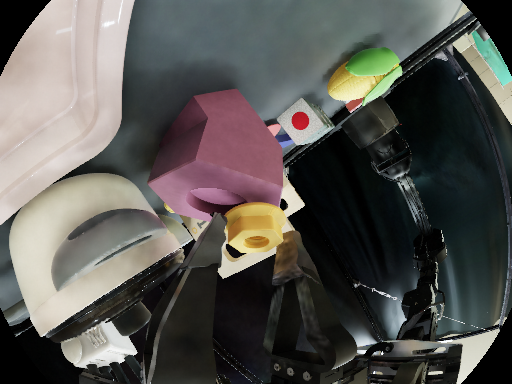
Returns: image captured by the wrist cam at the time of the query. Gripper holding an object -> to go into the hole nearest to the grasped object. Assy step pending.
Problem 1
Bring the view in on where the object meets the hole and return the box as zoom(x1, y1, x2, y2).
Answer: zoom(170, 120, 390, 340)
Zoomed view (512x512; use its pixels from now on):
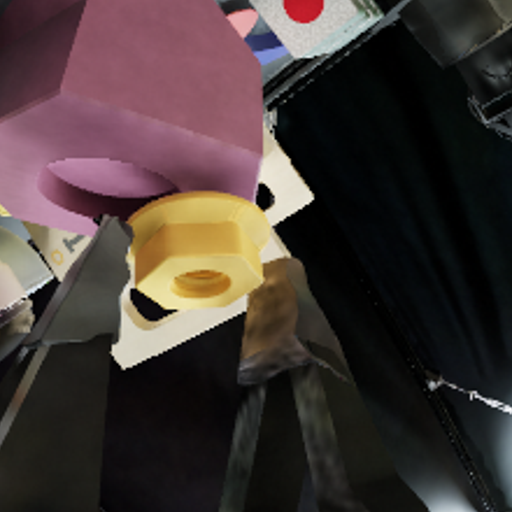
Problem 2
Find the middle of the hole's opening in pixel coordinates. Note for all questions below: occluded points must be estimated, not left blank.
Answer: (108, 195)
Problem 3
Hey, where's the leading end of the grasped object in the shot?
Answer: (196, 236)
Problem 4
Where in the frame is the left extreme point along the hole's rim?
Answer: (36, 186)
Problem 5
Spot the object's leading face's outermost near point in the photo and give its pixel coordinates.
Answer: (205, 189)
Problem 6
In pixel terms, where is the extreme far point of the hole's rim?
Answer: (111, 221)
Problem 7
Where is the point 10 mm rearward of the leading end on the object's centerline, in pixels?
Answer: (199, 274)
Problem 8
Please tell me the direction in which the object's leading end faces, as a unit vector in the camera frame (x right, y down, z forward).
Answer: [-0.08, -0.74, 0.67]
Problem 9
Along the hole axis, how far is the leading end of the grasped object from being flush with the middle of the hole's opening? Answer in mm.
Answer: 8.7 mm
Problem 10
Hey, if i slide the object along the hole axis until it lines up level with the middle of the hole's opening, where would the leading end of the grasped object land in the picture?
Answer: (198, 202)
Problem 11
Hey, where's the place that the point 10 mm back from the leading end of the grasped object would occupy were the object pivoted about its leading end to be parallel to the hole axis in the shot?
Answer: (193, 278)
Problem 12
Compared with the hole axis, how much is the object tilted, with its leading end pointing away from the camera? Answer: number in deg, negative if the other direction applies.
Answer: 15
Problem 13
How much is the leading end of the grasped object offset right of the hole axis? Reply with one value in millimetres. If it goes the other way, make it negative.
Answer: 21.7
